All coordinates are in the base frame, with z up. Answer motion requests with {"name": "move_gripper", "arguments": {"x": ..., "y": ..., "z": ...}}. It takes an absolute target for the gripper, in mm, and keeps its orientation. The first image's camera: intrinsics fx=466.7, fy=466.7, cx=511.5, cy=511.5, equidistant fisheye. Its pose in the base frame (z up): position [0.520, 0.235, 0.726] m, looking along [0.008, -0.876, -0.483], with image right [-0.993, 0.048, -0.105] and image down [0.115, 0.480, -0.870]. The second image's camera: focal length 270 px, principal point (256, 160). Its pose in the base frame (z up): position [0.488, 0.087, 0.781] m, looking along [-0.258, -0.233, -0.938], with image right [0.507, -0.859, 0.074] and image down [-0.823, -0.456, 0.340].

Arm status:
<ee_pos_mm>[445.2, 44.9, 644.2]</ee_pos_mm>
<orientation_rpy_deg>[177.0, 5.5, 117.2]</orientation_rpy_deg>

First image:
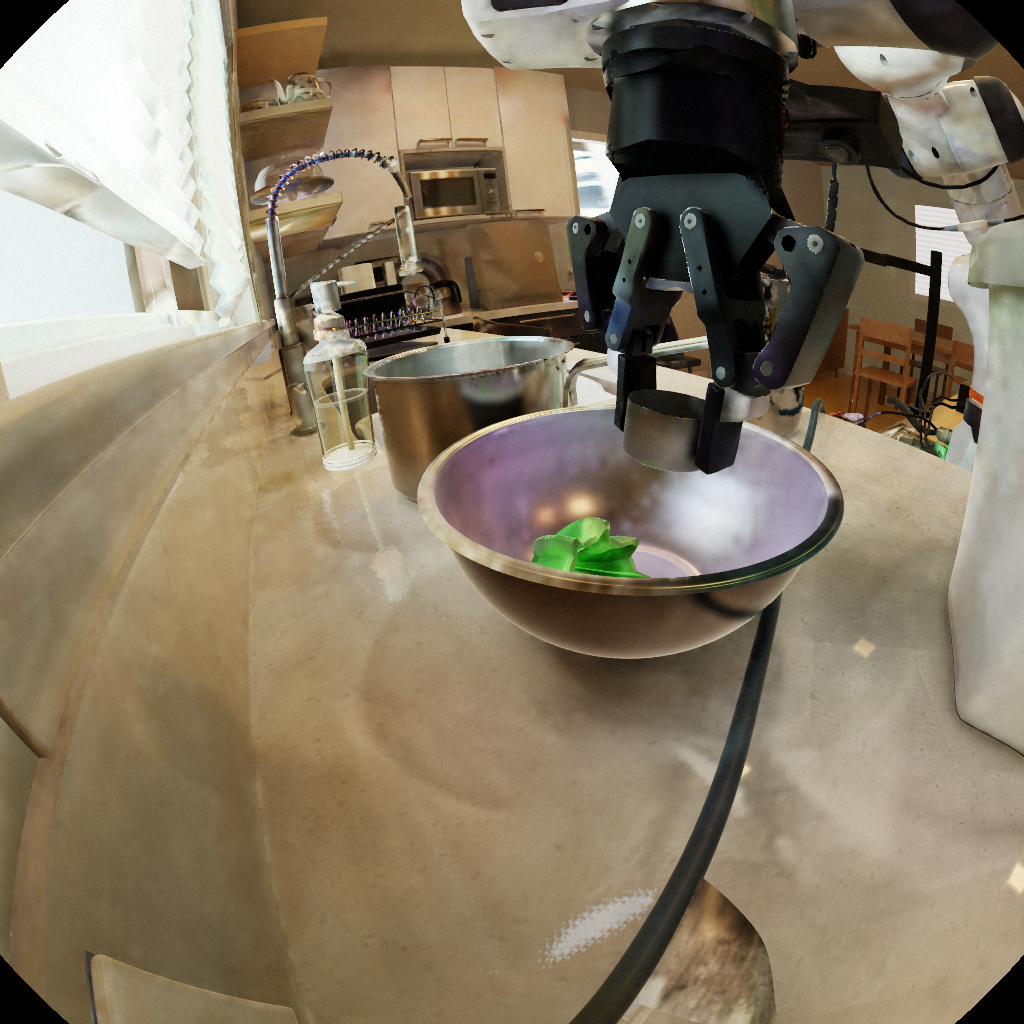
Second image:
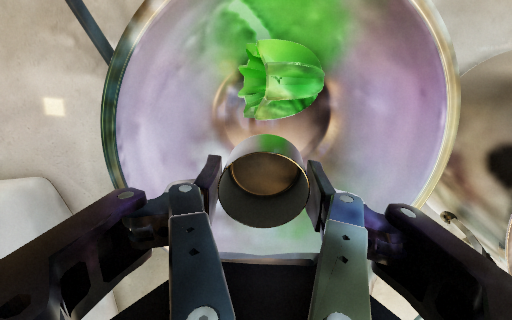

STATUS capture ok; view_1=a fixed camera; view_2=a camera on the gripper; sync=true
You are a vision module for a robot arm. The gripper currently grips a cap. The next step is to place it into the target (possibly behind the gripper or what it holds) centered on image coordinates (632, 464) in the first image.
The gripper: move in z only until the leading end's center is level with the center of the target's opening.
{"name": "move_gripper", "arguments": {"x": 445.2, "y": 44.9, "z": 638.8}}
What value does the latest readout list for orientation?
[177.0, 5.5, 117.2]
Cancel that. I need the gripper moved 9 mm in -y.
{"name": "move_gripper", "arguments": {"x": 445.2, "y": 35.9, "z": 644.2}}
